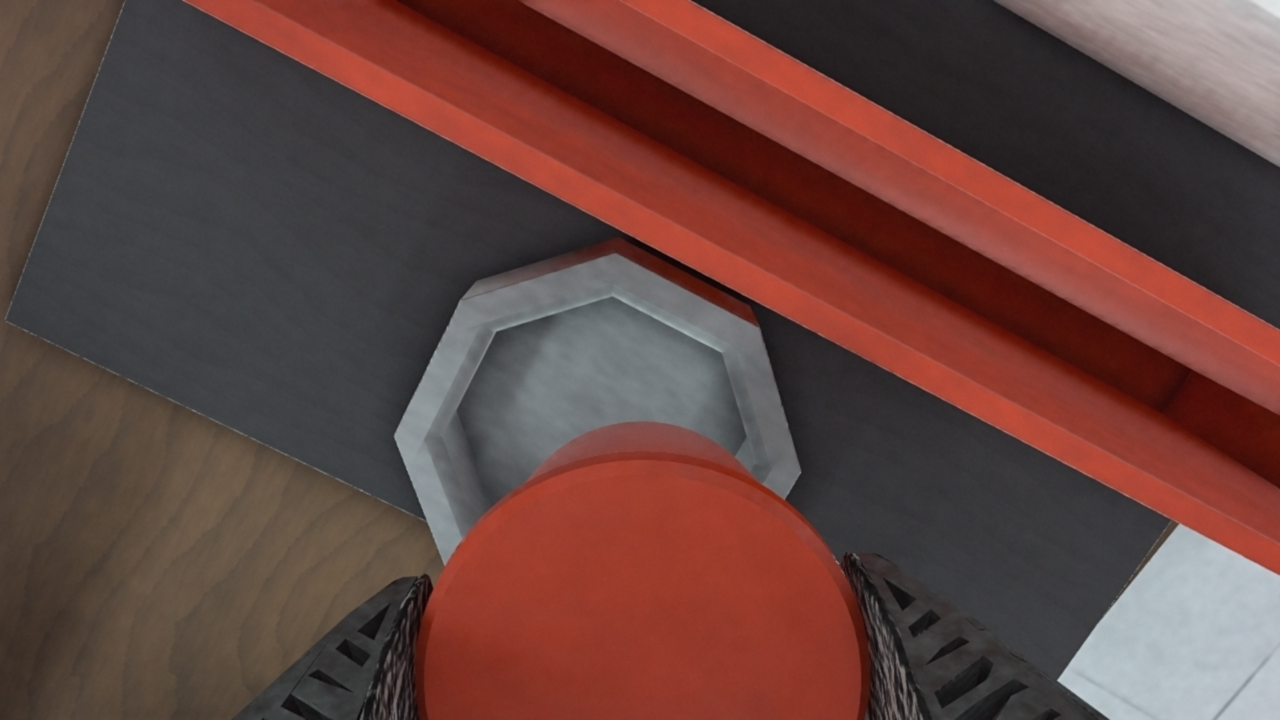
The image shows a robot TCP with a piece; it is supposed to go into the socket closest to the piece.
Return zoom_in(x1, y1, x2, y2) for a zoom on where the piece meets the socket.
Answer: zoom_in(260, 20, 960, 720)
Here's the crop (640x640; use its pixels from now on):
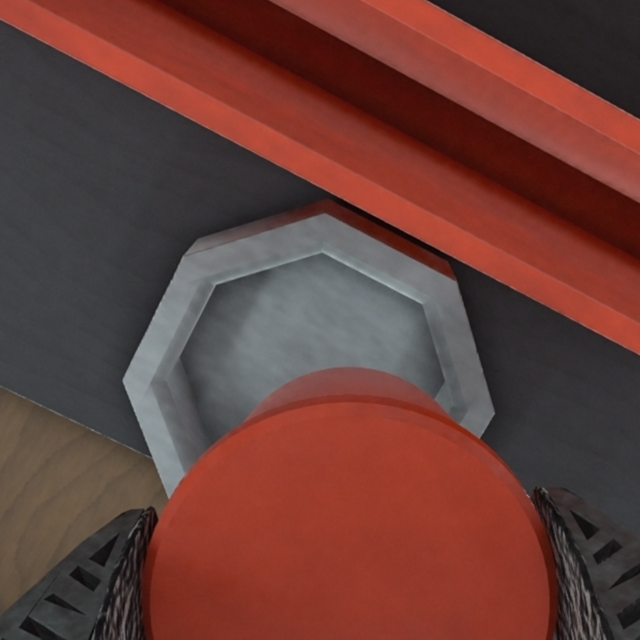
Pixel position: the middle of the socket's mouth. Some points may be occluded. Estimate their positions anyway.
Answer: [308, 397]
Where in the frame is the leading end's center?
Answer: [349, 486]
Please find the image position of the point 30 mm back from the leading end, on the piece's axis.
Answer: [349, 590]
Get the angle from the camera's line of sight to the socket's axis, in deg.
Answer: 20.4 deg
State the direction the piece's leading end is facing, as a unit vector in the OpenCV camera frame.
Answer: [0.00, -0.16, 0.99]
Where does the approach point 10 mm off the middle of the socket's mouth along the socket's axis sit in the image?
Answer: [305, 420]
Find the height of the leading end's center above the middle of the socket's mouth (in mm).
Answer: 26.0 mm
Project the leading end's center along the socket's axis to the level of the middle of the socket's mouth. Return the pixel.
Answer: [349, 413]
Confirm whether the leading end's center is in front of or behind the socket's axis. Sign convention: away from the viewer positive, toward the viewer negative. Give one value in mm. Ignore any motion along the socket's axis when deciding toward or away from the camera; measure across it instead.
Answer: 2.4
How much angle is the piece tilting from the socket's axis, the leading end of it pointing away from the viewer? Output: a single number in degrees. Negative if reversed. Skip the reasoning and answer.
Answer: 5.8
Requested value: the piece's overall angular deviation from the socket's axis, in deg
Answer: 5.8 deg
